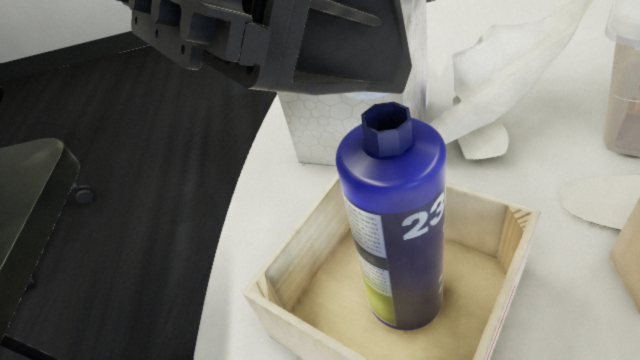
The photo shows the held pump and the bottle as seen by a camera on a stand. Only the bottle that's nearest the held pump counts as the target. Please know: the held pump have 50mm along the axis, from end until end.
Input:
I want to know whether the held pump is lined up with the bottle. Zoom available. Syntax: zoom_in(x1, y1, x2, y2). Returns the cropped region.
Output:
zoom_in(330, 40, 440, 150)
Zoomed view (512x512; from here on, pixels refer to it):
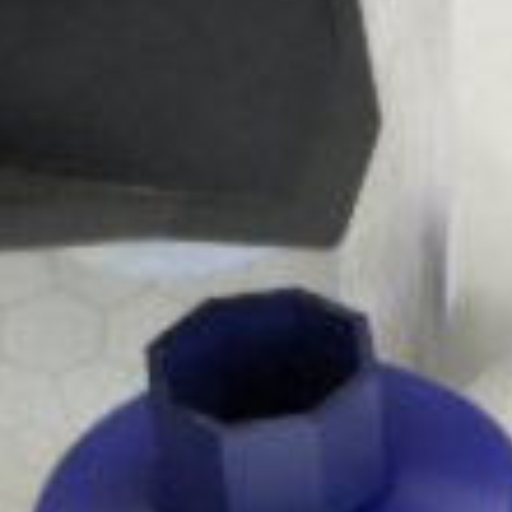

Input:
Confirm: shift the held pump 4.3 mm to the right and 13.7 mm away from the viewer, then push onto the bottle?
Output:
Not yet. That move goes the wrong way. Tilt the held pump's upper end 2° to the right and 2° toward the viewer, pivoting on its leading end. Move the held pump 4.3 mm to the right and 13.7 mm toward the viewer. Then slide it straight on.
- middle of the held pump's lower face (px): (193, 195)
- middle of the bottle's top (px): (258, 357)
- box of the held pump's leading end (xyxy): [47, 119, 343, 280]
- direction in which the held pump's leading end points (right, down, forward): [0.23, 0.71, 0.66]
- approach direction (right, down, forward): [0.19, 0.69, 0.70]
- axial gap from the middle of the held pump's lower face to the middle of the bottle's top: 9.3 mm
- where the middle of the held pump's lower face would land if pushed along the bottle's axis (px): (203, 278)
